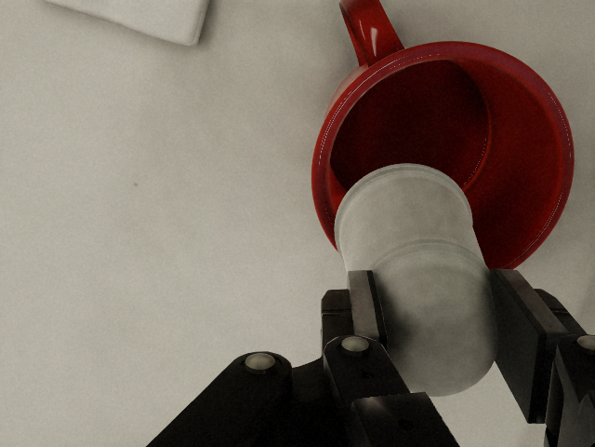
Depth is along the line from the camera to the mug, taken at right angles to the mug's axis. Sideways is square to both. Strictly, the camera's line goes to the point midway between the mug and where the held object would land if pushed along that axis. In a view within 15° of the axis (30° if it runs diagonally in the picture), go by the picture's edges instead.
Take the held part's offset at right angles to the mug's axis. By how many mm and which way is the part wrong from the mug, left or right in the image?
20.6 mm left
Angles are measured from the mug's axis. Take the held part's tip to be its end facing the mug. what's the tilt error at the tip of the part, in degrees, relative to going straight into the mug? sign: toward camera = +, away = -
+5°
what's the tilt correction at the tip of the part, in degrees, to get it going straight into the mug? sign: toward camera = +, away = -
-5°
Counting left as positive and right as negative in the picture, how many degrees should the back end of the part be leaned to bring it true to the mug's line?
-3°
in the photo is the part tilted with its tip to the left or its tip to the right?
right
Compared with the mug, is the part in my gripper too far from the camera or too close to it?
It's too far from the camera.
